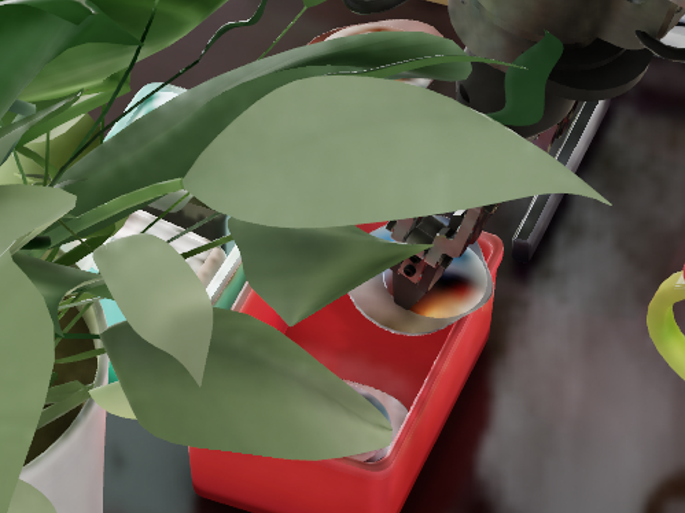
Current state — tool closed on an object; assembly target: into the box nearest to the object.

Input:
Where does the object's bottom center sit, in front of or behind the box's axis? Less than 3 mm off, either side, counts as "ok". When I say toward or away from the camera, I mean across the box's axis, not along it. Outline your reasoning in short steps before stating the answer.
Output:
Bottom at (418, 274), box at (343, 321)
Gap along the axis ≈ 6.9 mm
Pushed straight in, it lands at (418, 285)
Its miss has a component of 37.4 px away from the viewer
Scale that way ≈ 1.7 px/mm
Offset = 37.4 / 1.7 = 22.0 mm
So: Behind

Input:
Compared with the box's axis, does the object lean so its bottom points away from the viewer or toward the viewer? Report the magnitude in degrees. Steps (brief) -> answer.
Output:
Bottom at (418, 274)
10 mm back along its center line: (421, 259)
If it were straight, that would be at (418, 258)
The difference has a component of 1.3 px toward the viewer
At about 1.69 px/mm, that's 1.3 / 1.69 = 0.8 mm
Its top leans asin(0.8 / 10) = 5° that way, so its bottom points away from the viewer
So: Away, 5°

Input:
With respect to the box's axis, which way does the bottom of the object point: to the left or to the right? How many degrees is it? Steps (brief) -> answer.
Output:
Bottom at (418, 274)
10 mm back along its center line: (421, 259)
If it were straight, that would be at (418, 258)
The difference has a component of 2.5 px to the right
At about 2.35 px/mm, that's 2.5 / 2.35 = 1.1 mm
Its top leans asin(1.1 / 10) = 6° that way, so its bottom points to the left
So: Left, 6°

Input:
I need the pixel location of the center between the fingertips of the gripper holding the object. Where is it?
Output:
(427, 274)

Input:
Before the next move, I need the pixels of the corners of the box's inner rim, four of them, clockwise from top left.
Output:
(308, 185), (498, 240), (380, 466), (183, 406)

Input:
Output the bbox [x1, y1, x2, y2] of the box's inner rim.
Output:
[183, 185, 498, 466]

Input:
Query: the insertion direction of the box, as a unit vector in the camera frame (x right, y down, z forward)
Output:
[0.01, 0.70, 0.72]

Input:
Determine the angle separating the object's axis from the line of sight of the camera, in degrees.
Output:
40°

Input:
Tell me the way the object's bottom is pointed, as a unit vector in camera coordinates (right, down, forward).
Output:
[-0.09, 0.63, 0.77]

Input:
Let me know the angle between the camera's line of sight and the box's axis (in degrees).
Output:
43°

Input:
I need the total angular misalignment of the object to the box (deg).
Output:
8°
